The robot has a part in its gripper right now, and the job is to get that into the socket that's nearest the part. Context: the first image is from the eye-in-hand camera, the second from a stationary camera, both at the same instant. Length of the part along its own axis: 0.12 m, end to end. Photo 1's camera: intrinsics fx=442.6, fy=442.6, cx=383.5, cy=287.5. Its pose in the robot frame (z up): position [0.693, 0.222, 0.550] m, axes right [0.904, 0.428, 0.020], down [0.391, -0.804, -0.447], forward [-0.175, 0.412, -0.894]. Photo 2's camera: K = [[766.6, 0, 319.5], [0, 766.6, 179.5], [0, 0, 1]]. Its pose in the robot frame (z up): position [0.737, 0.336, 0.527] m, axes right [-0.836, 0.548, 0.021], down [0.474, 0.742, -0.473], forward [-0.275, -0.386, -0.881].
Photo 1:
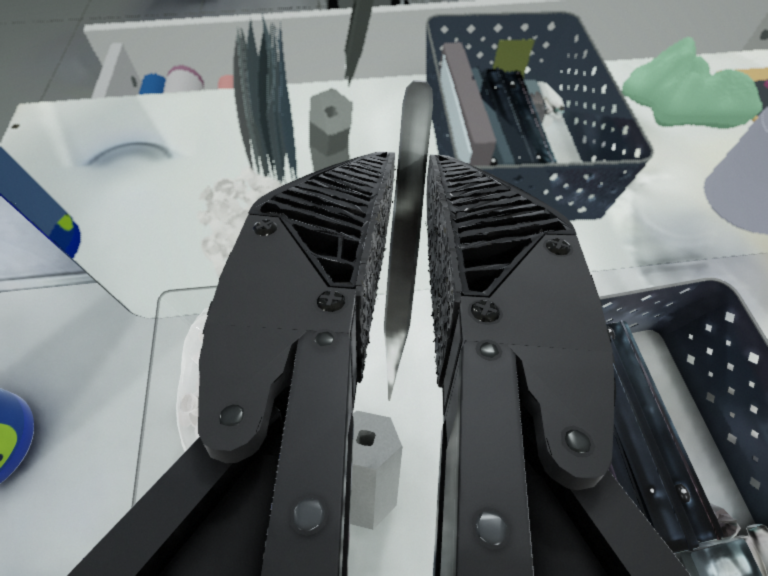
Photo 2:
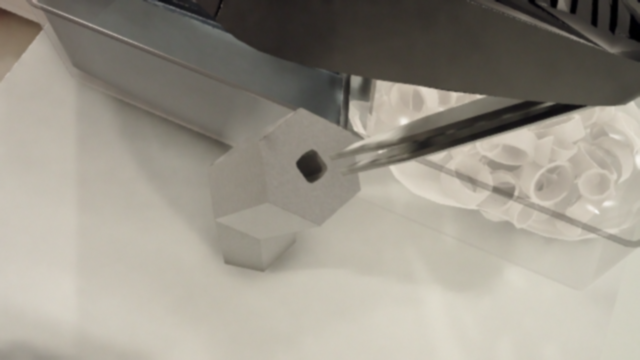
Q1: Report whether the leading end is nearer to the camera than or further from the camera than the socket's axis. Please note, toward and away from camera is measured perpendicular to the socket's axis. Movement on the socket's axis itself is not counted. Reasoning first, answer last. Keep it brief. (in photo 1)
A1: Photo 1: leading end at [390, 395], socket at [365, 437]
Photo 2: leading end at [336, 164], socket at [311, 166]
Let g be the gap along the axis, d the offset away from photo 1's camera, and s the offset to the right in photo 1
s ≈ 9.8 mm
In photo 1 it looks 17.1 mm out along the axis: 0.62 g + 0.78 d - 0.03 s = 17.1
In photo 2 it looks 1.7 mm across the axis (down is positive): 0.88 d + 0.47 s = 1.7
Solving: g = 32.2 mm, d = -3.3 mm
Answer: nearer
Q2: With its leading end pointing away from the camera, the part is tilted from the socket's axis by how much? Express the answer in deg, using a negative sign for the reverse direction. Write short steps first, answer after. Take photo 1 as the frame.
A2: Leading end at [390, 395]
50 mm back along its center line: [399, 294]
If it were straight, that would be at [397, 295]
The difference has a component of 1.2 px further from the camera
At about 1.54 px/mm, that's 1.2 / 1.54 = 0.8 mm
Its tail end leans asin(0.8 / 50) = 1° that way, so its leading end points nearer to the camera
Answer: -1
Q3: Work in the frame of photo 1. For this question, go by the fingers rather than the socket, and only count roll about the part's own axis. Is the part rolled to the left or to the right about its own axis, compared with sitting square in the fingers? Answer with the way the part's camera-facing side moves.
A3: left
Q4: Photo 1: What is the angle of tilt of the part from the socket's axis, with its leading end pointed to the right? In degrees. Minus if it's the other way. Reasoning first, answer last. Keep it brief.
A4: Leading end at [390, 395]
50 mm back along its center line: [399, 294]
If it were straight, that would be at [397, 295]
The difference has a component of 2.0 px to the right
At about 2.79 px/mm, that's 2.0 / 2.79 = 0.7 mm
Its tail end leans asin(0.7 / 50) = 1° that way, so its leading end points to the left
Answer: -1
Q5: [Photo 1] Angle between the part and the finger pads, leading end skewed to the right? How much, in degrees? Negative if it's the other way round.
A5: -1
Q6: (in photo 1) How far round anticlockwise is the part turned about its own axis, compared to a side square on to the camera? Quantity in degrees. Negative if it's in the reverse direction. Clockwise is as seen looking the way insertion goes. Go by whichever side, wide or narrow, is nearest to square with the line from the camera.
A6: -7
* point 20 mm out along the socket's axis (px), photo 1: [366, 407]
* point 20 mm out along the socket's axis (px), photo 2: [344, 153]
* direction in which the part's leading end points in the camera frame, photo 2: [-0.44, 0.13, 0.89]
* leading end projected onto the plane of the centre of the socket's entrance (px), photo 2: [283, 183]
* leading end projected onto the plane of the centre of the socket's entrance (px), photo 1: [386, 445]
